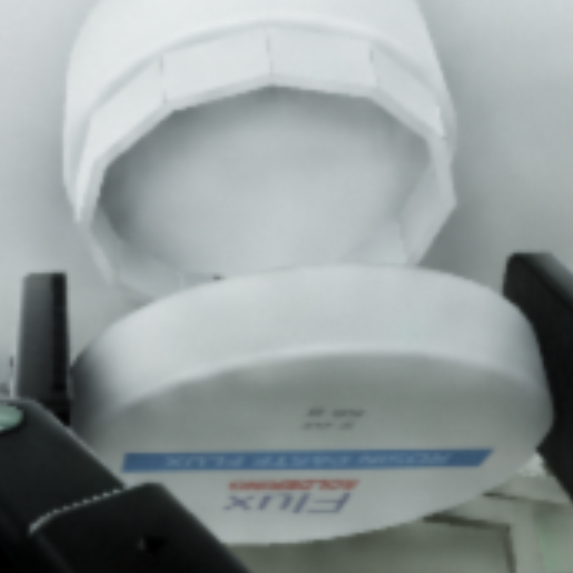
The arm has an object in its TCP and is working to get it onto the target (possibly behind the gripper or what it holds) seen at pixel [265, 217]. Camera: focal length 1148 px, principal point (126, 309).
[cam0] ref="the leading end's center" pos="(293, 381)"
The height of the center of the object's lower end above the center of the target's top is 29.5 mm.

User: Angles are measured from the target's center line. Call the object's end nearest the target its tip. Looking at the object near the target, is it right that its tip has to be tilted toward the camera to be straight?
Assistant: No
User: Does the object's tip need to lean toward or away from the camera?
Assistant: It needs to lean away from the camera.
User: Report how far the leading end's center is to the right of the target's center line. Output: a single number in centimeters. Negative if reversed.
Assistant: 0.1
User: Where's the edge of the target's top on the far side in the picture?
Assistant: (280, 324)
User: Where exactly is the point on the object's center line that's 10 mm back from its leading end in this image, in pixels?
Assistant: (303, 449)
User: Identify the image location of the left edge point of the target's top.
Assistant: (82, 244)
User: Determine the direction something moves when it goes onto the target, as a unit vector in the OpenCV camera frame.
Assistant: [-0.03, -0.80, 0.60]
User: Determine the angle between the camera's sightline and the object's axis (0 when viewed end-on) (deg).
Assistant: 64.4 degrees
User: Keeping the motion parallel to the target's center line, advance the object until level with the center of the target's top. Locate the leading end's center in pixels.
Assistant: (270, 219)
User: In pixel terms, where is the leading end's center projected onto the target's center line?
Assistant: (288, 379)
